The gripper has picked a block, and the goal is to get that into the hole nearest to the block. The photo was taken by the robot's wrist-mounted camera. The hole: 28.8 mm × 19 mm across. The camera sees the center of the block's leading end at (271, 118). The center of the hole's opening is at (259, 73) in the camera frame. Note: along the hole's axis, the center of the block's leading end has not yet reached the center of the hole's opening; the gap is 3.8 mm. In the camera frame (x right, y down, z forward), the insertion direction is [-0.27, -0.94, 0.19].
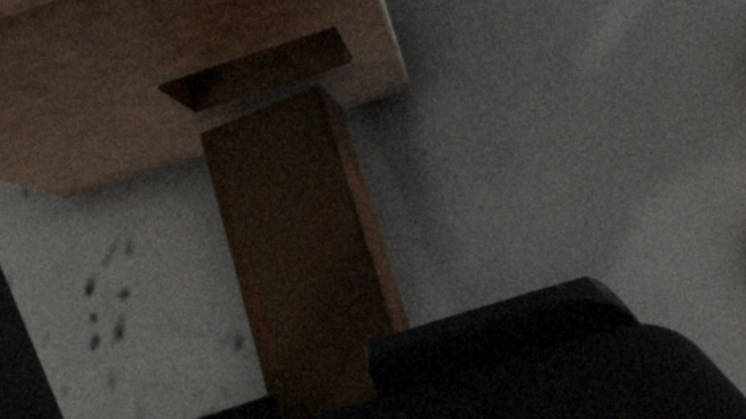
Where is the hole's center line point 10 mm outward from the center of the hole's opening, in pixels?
(276, 132)

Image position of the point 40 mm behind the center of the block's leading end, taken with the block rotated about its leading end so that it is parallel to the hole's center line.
(333, 345)

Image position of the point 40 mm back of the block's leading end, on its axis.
(337, 342)

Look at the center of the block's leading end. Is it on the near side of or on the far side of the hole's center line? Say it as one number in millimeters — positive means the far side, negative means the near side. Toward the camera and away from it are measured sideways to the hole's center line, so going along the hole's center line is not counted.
14.1

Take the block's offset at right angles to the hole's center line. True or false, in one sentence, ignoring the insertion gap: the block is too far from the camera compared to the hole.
True, it is too far from the camera.

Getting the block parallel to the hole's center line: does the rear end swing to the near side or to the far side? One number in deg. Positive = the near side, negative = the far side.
-6

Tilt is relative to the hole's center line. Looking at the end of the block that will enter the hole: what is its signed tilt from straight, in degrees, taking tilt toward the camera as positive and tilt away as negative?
-6°

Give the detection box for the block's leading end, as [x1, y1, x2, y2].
[198, 83, 341, 150]

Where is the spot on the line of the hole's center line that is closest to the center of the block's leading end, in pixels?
(266, 95)

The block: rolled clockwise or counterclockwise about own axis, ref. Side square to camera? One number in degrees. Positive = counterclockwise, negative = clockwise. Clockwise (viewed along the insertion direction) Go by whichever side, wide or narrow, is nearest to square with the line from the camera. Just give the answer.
16

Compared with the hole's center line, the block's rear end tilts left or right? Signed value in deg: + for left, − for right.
-1

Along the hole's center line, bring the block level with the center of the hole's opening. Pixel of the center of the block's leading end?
(265, 98)

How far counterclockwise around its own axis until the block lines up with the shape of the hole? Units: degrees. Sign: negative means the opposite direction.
-7

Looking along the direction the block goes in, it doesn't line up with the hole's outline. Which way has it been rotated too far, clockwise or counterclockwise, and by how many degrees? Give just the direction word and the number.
counterclockwise 7

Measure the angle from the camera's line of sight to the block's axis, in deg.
69 degrees
